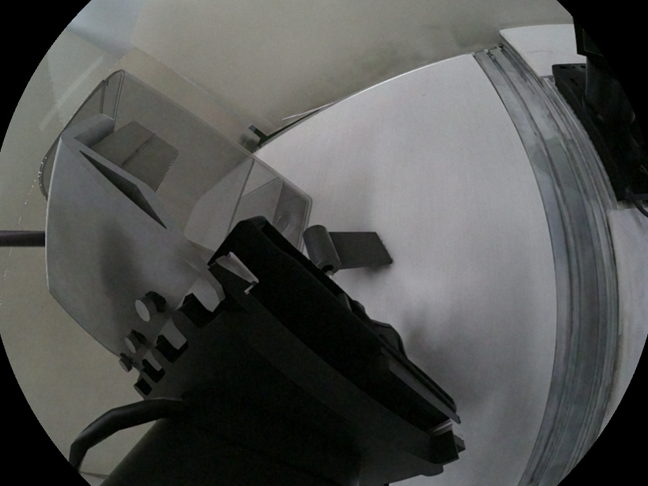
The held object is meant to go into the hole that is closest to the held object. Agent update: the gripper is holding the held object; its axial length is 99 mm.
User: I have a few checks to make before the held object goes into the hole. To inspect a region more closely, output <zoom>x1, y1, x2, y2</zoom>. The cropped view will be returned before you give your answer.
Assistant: <zoom>280, 220, 380, 320</zoom>
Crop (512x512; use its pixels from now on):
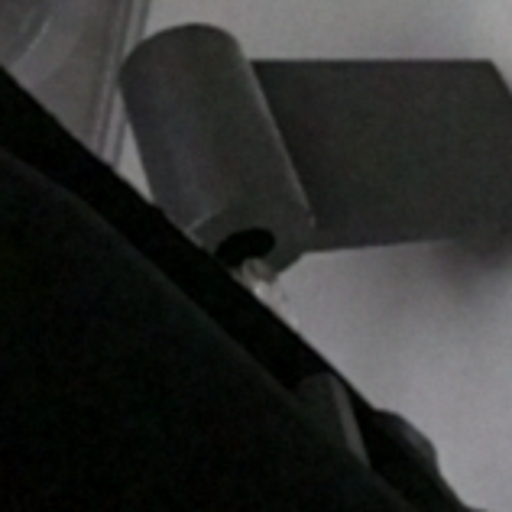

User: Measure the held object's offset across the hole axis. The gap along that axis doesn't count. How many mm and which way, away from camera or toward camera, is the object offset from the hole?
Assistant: 7.7 mm toward the camera.

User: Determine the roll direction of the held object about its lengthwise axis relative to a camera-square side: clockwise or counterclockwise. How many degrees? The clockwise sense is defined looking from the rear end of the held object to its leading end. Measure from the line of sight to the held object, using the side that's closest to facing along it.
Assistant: Can't tell exactly from this view: probably between 42.0° clockwise and 6.0° clockwise. A closer look or another angle would help.
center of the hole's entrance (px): [244, 248]
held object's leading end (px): [250, 262]
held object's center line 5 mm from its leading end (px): [259, 285]
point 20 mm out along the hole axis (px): [280, 347]
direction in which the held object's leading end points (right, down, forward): [-0.26, -0.62, 0.74]
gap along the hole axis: 8.1 mm
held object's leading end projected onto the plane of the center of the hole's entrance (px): [236, 222]
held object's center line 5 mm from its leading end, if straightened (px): [260, 287]
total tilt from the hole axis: 7.3°
